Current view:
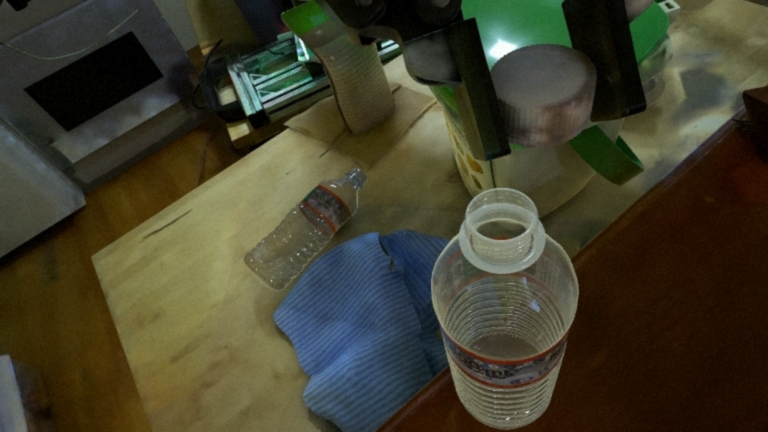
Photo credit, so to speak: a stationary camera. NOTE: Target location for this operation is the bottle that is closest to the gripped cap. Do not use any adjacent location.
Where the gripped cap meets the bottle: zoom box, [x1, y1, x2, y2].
[430, 0, 680, 250]
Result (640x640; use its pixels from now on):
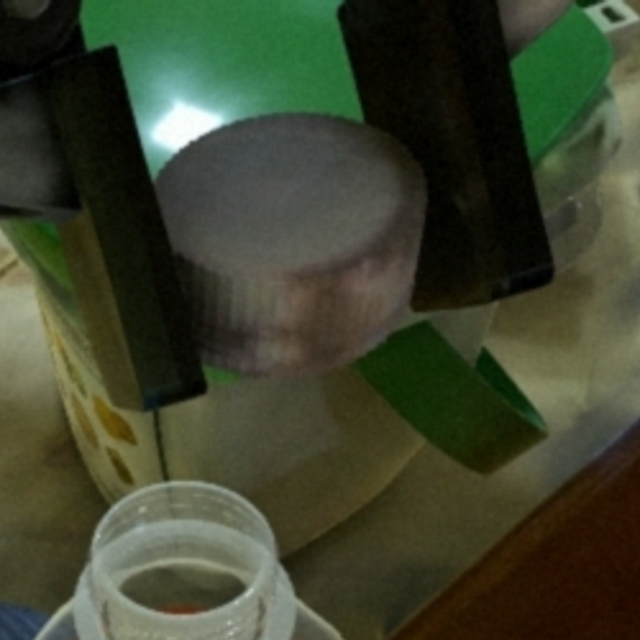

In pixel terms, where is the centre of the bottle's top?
(181, 548)

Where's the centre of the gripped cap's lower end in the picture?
(275, 289)

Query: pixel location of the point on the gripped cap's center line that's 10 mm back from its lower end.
(280, 223)

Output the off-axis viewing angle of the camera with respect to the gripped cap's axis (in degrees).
47.4°

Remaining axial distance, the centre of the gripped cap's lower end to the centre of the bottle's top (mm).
34.0 mm

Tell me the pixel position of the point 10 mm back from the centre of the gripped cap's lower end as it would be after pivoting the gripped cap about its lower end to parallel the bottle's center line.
(280, 222)

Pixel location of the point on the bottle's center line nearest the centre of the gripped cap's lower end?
(180, 377)

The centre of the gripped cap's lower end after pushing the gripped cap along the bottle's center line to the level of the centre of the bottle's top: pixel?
(261, 469)

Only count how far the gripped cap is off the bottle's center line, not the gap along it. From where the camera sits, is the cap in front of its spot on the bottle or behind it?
behind

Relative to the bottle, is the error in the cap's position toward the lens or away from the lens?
Away from the lens
